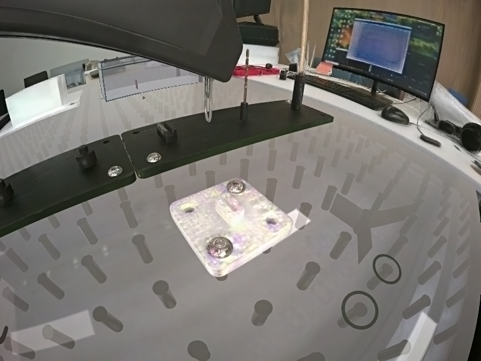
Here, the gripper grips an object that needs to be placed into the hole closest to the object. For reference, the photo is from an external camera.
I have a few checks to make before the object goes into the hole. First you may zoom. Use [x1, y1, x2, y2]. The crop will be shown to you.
[110, 80, 300, 270]
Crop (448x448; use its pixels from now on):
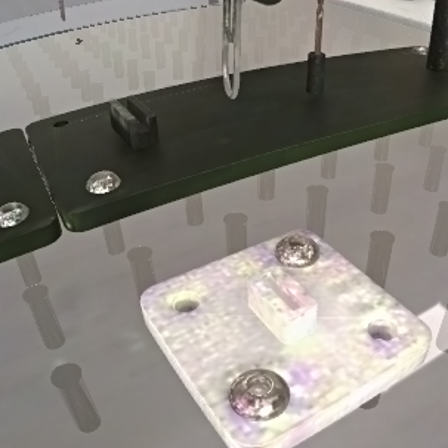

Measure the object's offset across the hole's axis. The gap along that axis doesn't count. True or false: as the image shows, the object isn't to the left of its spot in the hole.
False

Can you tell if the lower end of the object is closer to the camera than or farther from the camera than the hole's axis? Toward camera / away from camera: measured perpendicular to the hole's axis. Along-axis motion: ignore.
farther

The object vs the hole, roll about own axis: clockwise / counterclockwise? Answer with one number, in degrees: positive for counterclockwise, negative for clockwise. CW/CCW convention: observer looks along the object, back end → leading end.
-16

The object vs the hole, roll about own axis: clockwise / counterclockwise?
clockwise

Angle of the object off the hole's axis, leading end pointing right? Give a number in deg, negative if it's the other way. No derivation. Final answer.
-1

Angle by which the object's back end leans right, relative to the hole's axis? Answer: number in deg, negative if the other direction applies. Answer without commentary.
1

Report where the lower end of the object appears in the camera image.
(230, 97)

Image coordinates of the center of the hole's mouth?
(281, 290)

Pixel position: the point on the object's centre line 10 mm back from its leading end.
(231, 26)

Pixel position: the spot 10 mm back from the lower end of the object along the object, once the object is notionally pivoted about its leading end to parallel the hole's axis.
(229, 26)

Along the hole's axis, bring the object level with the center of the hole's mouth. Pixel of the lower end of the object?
(237, 278)

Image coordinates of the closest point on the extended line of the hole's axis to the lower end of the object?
(286, 106)
